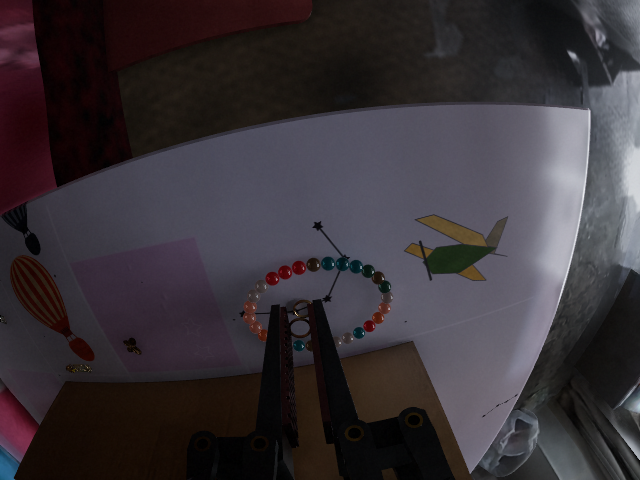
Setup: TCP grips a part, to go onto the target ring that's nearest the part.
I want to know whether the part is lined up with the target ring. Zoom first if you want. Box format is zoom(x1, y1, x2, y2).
zoom(260, 270, 360, 370)
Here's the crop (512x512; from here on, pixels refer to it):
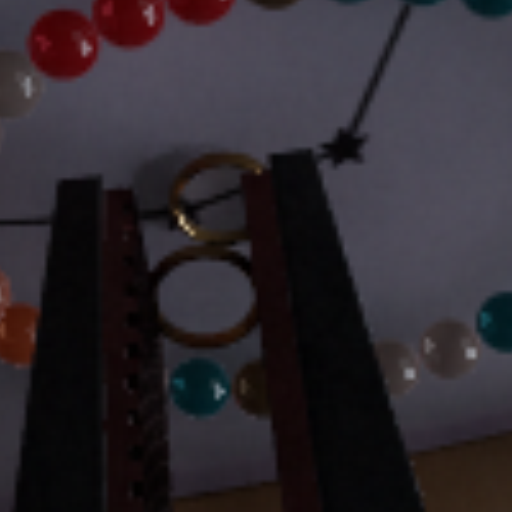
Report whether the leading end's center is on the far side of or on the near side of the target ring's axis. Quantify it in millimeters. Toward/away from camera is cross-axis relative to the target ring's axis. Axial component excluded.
0.8 mm to the near side
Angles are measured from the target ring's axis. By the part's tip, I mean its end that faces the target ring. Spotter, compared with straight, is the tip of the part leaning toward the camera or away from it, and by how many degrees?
Away from the camera, 7°
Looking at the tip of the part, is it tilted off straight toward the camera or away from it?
Away
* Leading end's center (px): (201, 292)
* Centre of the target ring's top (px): (227, 207)
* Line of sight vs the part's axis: 32°
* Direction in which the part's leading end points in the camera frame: [-0.09, -0.27, 0.96]
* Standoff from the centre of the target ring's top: 16.0 mm
